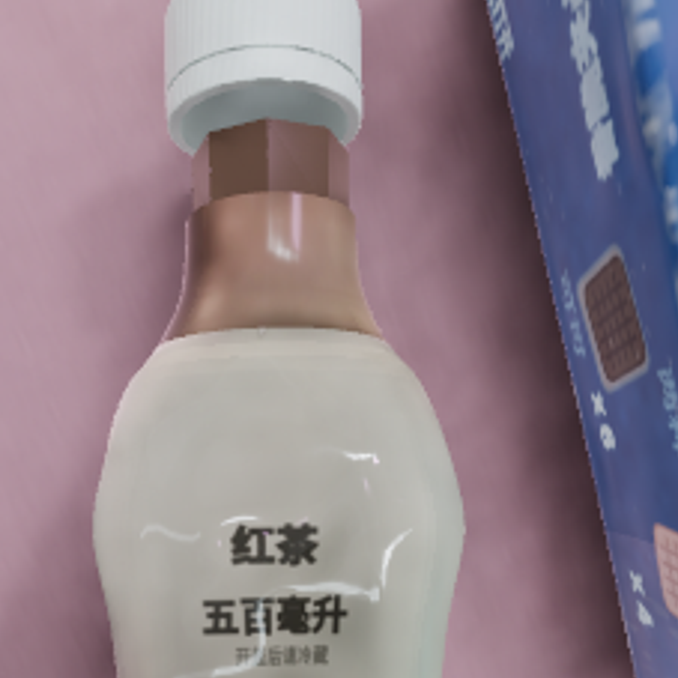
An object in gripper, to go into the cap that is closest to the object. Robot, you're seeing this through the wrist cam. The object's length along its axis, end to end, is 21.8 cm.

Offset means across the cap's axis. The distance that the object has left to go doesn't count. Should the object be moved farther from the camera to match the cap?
No

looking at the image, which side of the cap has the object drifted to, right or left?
right

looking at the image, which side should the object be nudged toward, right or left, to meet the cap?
left
